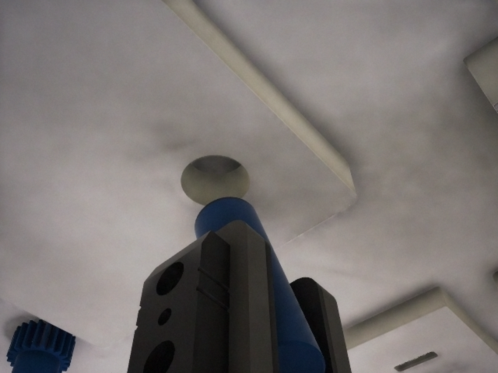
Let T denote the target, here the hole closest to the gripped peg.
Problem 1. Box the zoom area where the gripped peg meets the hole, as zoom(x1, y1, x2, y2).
zoom(170, 110, 330, 270)
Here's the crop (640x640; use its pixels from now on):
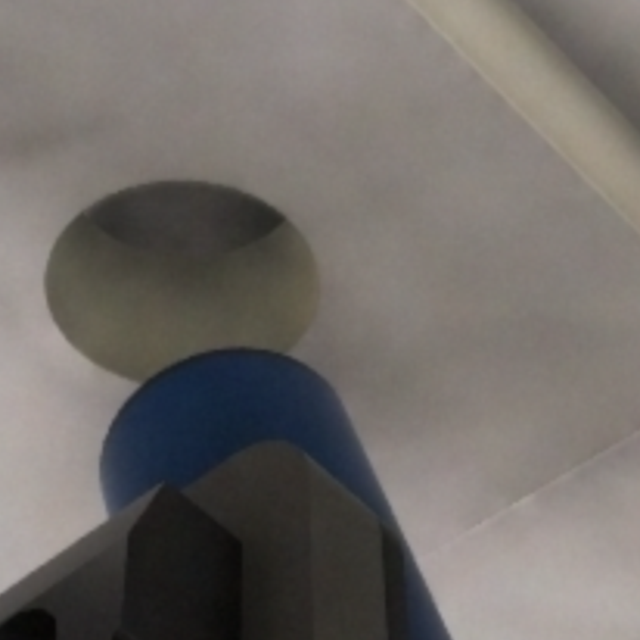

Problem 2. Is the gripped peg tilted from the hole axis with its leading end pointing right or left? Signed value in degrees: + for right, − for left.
-11

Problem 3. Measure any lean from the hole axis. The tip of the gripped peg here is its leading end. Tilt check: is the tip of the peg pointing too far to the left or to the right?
left

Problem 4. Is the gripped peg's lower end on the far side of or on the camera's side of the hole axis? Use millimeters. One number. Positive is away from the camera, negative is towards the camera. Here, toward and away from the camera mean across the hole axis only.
4

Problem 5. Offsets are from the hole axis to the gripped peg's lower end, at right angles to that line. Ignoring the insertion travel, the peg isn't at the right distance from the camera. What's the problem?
It's too far from the camera.

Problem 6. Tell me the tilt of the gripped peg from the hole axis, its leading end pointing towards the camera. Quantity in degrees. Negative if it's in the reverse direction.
-14

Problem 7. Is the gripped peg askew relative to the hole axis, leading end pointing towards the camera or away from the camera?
away
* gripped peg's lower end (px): (226, 457)
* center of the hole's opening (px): (182, 290)
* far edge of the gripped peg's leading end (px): (229, 564)
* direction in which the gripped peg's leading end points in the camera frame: [-0.22, -0.46, 0.86]
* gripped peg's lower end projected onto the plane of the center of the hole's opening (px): (227, 334)
